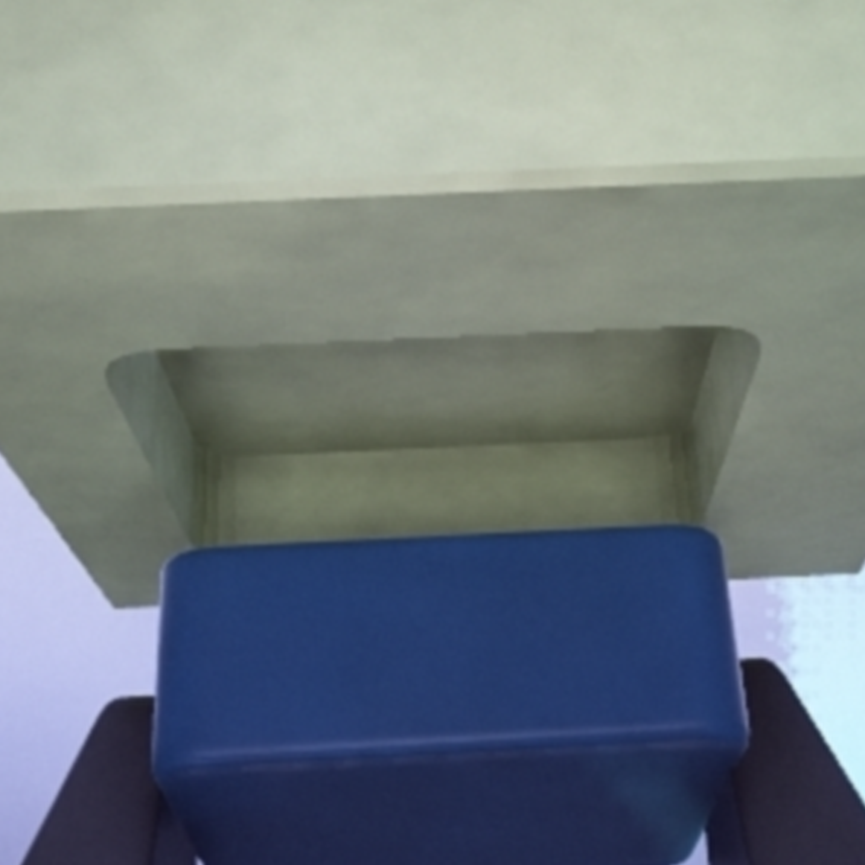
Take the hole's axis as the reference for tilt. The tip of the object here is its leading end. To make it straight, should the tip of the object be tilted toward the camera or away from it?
The tip should be tilted 4.8° toward the camera.
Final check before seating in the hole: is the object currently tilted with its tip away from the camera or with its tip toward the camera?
It is tilted with its tip 4.8° away from the camera.
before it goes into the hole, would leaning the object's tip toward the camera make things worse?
no
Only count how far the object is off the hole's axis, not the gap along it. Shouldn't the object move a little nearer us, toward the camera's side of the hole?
Yes
